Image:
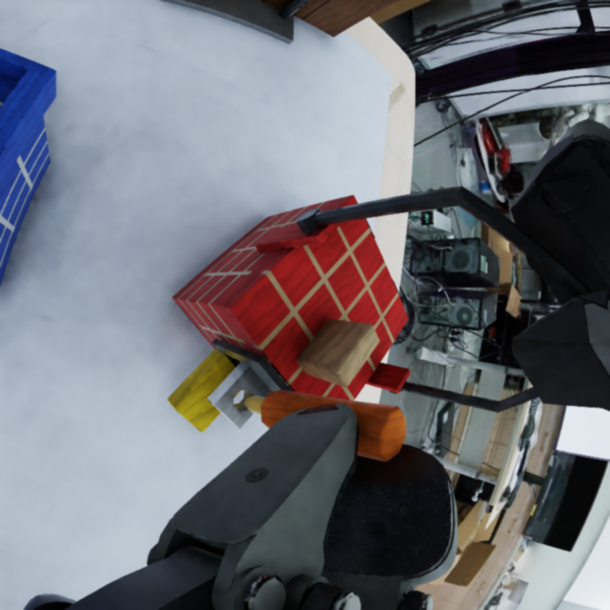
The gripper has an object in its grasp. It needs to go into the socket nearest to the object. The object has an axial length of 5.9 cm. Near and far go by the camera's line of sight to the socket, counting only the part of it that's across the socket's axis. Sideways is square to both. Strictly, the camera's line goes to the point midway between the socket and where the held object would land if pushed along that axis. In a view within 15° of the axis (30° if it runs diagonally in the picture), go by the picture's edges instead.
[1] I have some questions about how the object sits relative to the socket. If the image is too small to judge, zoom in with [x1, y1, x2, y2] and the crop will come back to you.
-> [220, 360, 320, 460]
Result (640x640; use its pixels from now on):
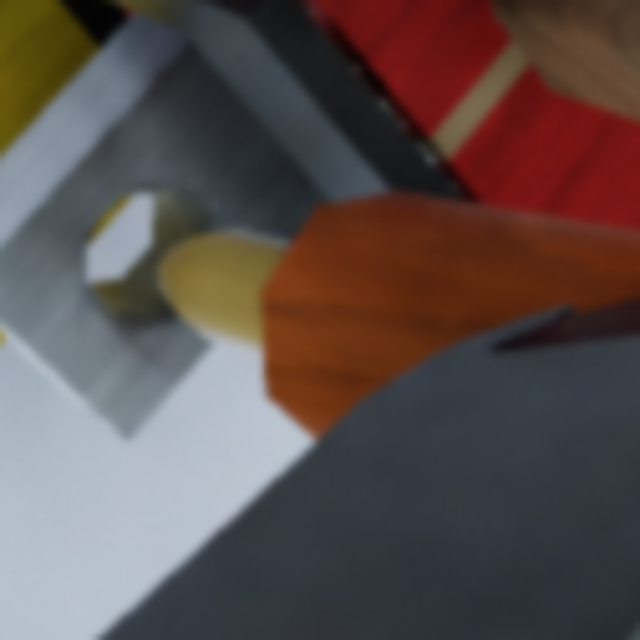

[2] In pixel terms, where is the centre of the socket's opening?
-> (149, 257)

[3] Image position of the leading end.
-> (179, 272)

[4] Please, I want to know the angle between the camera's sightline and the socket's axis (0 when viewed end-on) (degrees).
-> 35

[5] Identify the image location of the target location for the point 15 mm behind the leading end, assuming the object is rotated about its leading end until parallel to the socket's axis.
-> (327, 362)

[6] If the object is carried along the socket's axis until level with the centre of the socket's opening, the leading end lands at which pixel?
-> (151, 255)

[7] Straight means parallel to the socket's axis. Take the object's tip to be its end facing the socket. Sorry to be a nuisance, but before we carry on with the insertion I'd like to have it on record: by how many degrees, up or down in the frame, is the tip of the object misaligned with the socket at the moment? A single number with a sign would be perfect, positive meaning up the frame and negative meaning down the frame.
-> -10°

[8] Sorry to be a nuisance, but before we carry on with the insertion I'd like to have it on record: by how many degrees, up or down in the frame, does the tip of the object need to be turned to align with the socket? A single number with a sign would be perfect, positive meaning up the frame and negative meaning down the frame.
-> +10°
